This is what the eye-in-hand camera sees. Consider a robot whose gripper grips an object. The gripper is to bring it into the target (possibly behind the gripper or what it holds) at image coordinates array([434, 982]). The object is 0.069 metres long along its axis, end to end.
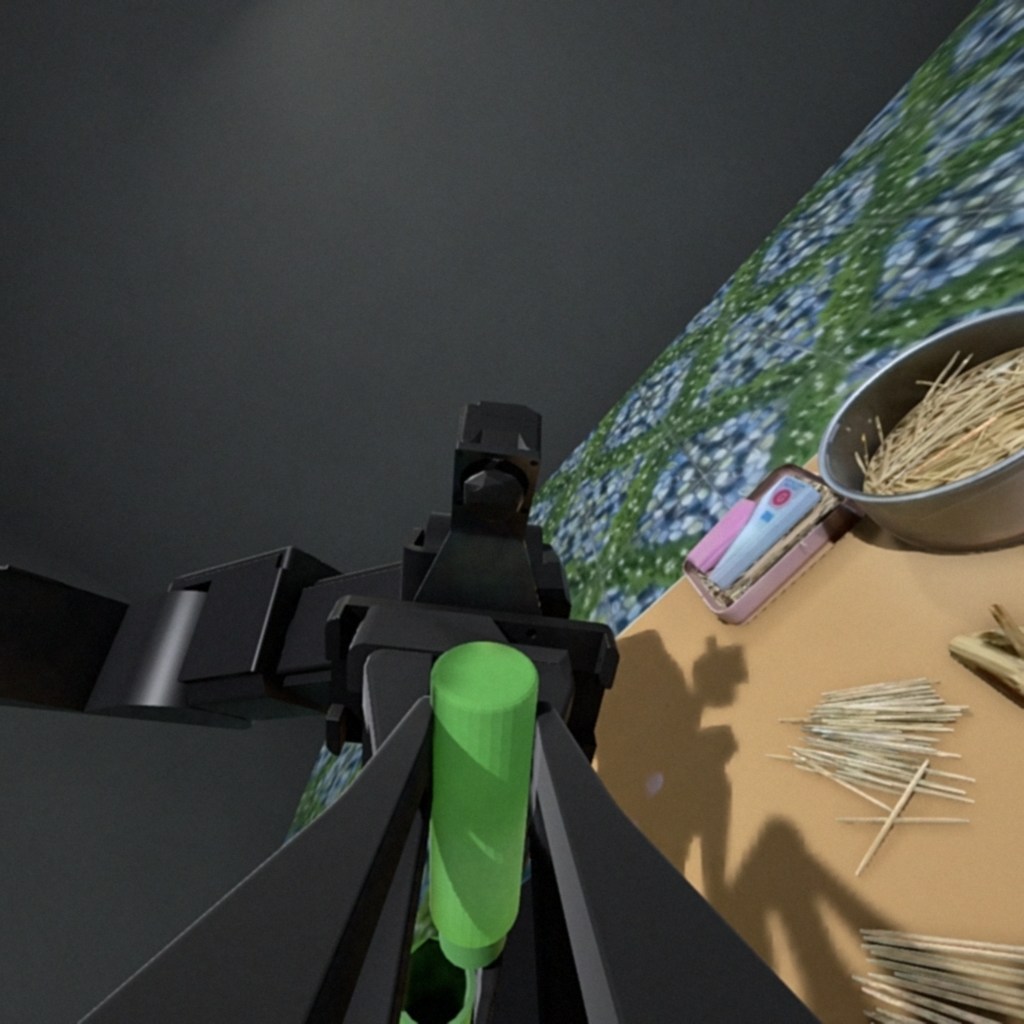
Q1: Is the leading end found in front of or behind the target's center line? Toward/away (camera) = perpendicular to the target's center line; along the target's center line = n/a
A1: Behind

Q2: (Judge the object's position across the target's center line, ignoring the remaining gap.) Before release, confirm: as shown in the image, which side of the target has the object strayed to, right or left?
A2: Right

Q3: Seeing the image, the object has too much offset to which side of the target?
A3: The right
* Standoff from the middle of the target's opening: 17.5 mm
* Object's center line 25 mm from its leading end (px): (476, 849)
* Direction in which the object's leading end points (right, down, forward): [-0.06, 0.94, 0.34]

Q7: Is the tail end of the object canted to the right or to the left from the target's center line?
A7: Left

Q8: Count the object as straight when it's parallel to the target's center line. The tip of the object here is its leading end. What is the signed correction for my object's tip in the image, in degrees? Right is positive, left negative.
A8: -5°
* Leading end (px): (472, 931)

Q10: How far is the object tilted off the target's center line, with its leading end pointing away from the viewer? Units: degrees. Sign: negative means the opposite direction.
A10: -3
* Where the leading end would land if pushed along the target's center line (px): (464, 977)
